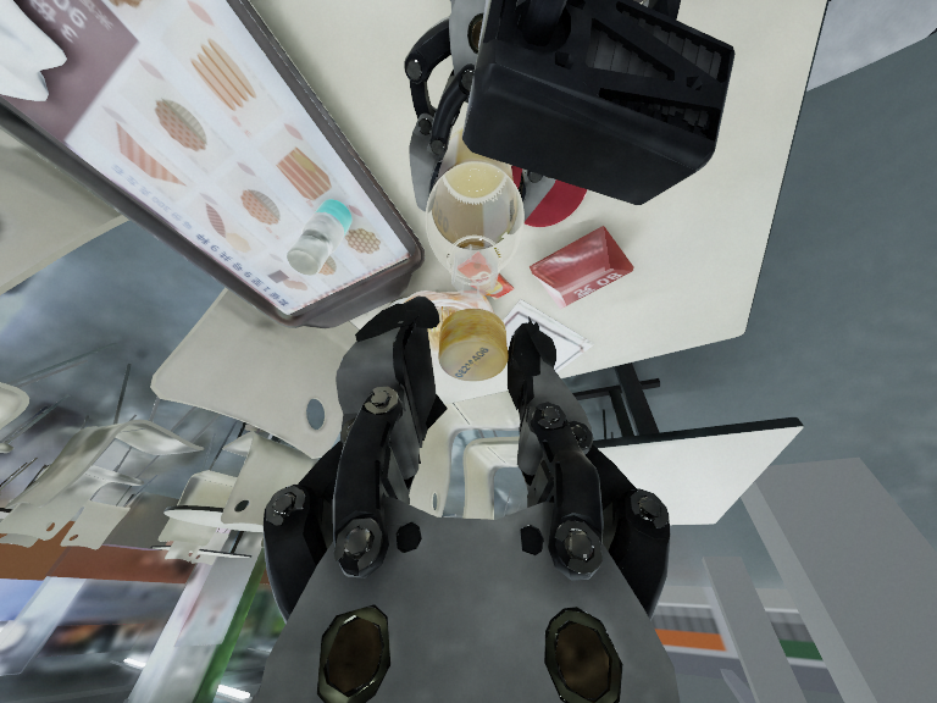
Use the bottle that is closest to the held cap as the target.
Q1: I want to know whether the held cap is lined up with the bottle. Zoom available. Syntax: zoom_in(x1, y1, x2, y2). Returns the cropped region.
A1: zoom_in(370, 220, 540, 390)
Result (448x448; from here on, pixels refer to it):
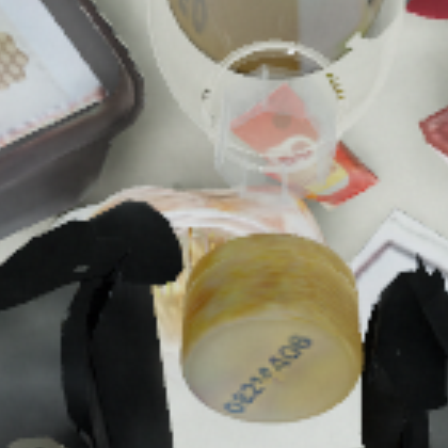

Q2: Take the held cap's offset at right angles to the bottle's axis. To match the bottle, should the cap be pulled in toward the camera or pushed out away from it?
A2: Pulled in

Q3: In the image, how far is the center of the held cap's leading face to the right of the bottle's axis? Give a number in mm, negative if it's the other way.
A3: -0.2

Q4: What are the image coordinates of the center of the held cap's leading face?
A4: (271, 296)

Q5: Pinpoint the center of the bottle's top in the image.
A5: (275, 158)

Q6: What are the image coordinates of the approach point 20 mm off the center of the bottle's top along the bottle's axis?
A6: (273, 227)

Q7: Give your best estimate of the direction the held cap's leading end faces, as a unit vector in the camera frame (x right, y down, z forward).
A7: [0.01, -0.76, 0.65]

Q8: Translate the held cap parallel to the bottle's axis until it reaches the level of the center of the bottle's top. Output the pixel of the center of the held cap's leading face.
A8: (273, 176)

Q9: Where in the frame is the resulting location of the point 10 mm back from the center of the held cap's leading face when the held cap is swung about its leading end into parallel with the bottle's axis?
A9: (270, 341)

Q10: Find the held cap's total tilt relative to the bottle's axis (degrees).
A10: 1°

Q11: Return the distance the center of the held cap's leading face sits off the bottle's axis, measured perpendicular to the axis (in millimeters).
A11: 4.4 mm
